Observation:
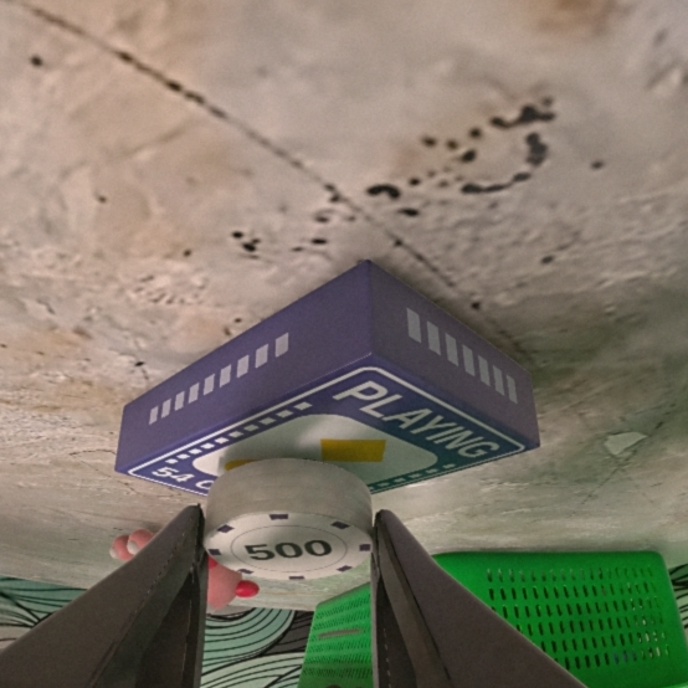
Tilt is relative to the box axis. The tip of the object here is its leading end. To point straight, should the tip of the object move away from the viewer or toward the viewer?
toward
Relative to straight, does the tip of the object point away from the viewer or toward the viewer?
away
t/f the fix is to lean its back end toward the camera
false
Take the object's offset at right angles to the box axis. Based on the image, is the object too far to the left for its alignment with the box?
Yes
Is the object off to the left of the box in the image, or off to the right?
It's off to the left.
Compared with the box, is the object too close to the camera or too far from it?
Too far
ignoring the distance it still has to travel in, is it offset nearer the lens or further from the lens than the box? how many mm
further from the lens, 7.3 mm
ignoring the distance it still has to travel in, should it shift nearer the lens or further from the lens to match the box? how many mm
nearer the lens, 7.3 mm
